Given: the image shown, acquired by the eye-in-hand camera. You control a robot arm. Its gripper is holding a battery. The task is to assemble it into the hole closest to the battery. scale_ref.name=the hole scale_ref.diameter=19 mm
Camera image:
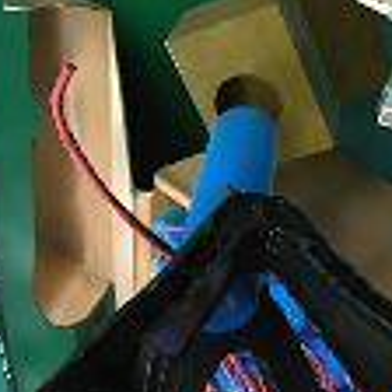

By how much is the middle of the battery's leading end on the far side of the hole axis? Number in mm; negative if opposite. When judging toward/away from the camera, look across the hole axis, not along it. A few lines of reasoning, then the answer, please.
Leading end at (245, 135), hole at (247, 105)
Gap along the axis ≈ 6.5 mm
Pushed straight in, it lands at (248, 123)
Its miss has a component of 17.0 px away from the camera
Scale that way ≈ 3.11 px/mm
Offset = 17.0 / 3.11 = 5.5 mm
So: 5.5
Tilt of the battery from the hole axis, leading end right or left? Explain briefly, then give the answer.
Leading end at (245, 135)
50 mm back along its center line: (221, 250)
If it were straight, that would be at (209, 250)
The difference has a component of 11.5 px right
At about 4.69 px/mm, that's 11.5 / 4.69 = 2.5 mm
Its back end leans asin(2.5 / 50) = 3° that way, so its leading end points left
So: Left
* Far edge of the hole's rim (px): (239, 133)
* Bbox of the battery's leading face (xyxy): [212, 105, 278, 163]
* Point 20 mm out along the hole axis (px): (236, 141)
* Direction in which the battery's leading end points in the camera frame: [0.12, -0.53, 0.84]
